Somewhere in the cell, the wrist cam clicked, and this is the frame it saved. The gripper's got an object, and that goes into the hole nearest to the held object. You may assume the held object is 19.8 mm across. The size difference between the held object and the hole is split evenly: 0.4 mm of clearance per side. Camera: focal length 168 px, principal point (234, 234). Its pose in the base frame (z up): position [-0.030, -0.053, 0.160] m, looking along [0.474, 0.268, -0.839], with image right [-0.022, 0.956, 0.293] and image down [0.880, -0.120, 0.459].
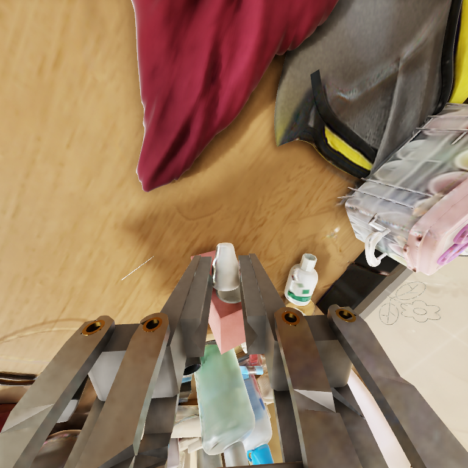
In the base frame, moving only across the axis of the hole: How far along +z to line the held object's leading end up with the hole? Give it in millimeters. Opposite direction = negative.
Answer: 1.0

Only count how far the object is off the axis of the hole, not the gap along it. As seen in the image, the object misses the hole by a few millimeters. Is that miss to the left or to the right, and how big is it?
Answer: To the left, 4.4 mm

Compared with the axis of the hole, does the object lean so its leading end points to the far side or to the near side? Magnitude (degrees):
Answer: near side, 22°

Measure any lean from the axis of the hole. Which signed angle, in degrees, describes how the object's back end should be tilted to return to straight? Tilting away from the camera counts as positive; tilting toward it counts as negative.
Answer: -22°

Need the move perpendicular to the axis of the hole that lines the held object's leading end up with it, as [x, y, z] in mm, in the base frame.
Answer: [0.0, 4.2, 1.0]

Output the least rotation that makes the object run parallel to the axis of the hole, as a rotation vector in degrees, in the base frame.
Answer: [0, 22, 5]

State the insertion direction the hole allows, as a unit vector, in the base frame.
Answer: [1.00, 0.00, 0.00]

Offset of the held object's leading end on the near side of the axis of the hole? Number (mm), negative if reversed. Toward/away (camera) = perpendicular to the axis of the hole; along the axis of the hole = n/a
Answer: 0.2
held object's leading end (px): (226, 285)
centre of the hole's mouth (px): (232, 289)
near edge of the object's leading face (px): (225, 292)
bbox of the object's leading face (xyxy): [212, 280, 239, 292]
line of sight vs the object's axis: 67°
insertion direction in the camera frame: [-0.02, 0.88, 0.47]
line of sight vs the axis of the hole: 43°
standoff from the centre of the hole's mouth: 4.0 mm
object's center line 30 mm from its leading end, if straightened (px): (226, 250)
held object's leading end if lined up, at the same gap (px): (232, 285)
